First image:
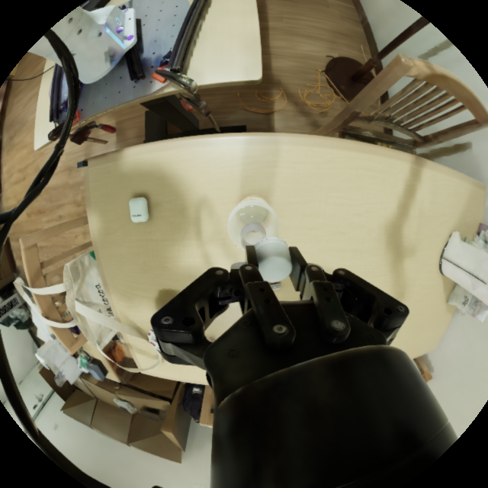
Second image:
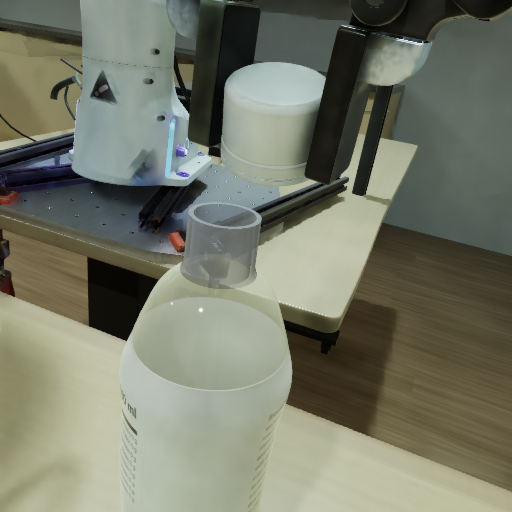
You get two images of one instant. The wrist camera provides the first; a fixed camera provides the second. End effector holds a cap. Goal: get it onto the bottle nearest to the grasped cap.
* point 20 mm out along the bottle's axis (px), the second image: (232, 155)
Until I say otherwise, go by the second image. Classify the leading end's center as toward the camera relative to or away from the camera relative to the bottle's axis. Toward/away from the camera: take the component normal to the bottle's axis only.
toward
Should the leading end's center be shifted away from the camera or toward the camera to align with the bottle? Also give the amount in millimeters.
6.4 mm away
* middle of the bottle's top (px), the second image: (225, 214)
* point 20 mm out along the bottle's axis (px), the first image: (254, 247)
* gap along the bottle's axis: 22.9 mm
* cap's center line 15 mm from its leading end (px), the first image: (272, 262)
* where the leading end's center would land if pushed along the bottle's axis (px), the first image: (268, 242)
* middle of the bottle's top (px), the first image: (253, 241)
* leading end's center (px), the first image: (270, 250)
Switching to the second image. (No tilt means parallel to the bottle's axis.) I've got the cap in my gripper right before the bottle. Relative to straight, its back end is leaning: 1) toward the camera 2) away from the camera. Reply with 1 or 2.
1
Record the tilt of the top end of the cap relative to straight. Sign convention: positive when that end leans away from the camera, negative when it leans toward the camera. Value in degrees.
-20°
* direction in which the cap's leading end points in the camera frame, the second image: [-0.04, 0.70, 0.71]
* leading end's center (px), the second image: (273, 156)
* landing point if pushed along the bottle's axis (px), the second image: (262, 226)
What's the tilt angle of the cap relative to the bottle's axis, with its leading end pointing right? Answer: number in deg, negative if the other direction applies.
5
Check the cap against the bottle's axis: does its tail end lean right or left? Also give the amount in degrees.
5° left
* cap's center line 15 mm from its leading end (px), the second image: (276, 111)
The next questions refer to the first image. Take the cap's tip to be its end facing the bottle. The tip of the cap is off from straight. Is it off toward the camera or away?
toward
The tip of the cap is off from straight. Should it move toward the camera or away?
away
